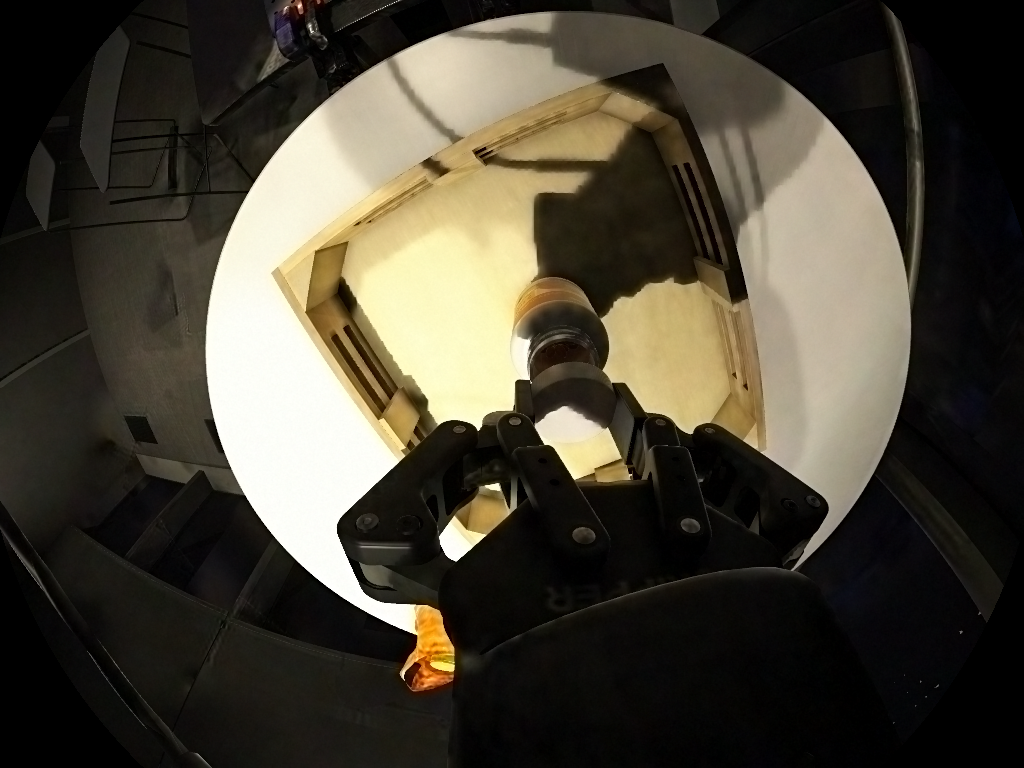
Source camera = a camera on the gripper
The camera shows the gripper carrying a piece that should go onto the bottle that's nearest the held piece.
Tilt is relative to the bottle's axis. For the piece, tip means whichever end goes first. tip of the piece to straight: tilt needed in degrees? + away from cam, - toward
+11°
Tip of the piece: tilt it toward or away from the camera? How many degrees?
Away, 11°
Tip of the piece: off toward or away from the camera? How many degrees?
Toward, 11°
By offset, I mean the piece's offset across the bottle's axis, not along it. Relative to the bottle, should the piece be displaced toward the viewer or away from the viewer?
Toward the viewer
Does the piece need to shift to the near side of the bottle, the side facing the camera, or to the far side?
near
